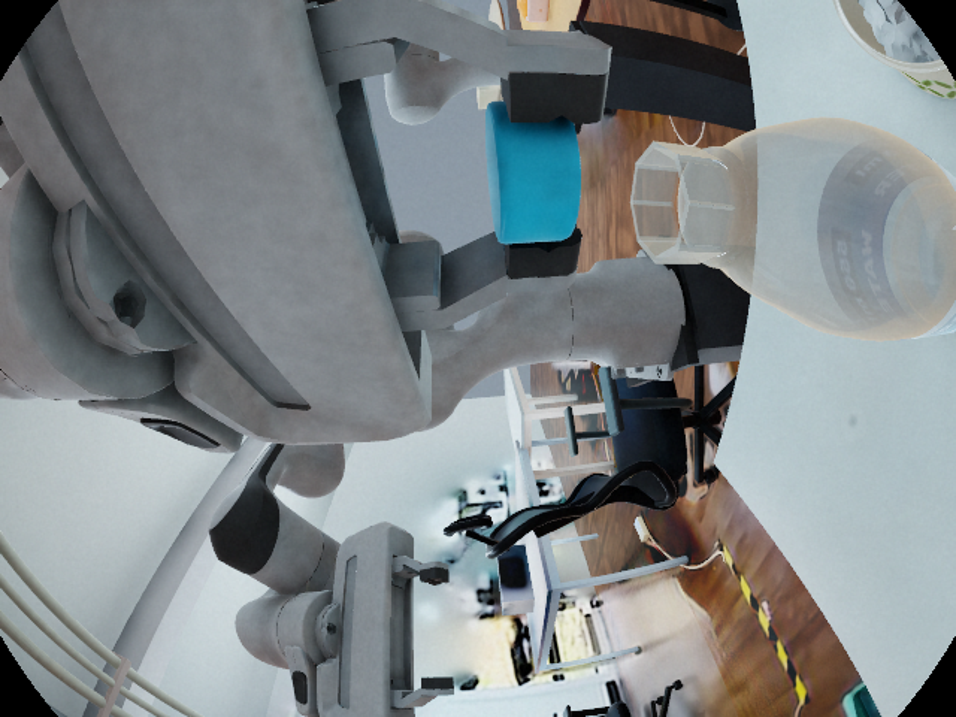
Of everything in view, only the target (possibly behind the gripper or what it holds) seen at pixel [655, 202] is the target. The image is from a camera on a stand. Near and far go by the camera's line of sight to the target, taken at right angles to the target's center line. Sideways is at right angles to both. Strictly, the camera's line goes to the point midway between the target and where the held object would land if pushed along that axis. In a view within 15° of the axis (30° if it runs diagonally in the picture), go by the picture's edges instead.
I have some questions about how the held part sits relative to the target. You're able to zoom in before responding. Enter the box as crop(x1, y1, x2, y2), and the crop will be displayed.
crop(420, 40, 700, 320)
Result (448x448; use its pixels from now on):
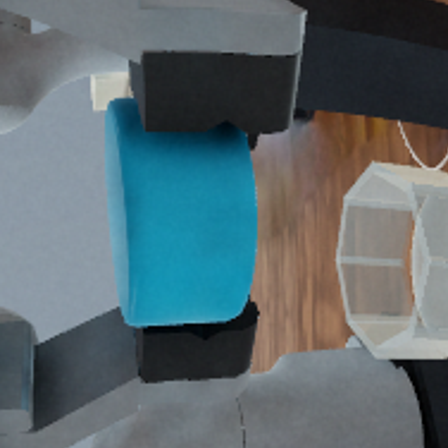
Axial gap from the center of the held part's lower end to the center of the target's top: 17 mm
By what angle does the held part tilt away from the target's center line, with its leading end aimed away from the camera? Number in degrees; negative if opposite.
-0.3
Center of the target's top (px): (376, 259)
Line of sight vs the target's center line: 61.6°
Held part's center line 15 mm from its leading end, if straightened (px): (114, 210)
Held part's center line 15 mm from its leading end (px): (114, 213)
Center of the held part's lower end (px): (226, 208)
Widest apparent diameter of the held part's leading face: 225 px
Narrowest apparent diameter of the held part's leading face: 59 px
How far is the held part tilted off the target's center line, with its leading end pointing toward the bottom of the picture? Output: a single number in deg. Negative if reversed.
-1.1
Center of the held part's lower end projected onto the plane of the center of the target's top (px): (343, 212)
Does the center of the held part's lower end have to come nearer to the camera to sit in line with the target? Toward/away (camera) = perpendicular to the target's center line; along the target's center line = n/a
Yes
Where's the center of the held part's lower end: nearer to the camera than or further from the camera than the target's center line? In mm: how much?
Further, 10 mm
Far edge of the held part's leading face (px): (202, 211)
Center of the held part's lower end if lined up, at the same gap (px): (249, 255)
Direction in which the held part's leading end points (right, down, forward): [1.00, -0.09, 0.00]
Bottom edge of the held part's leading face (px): (231, 319)
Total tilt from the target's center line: 1.1°
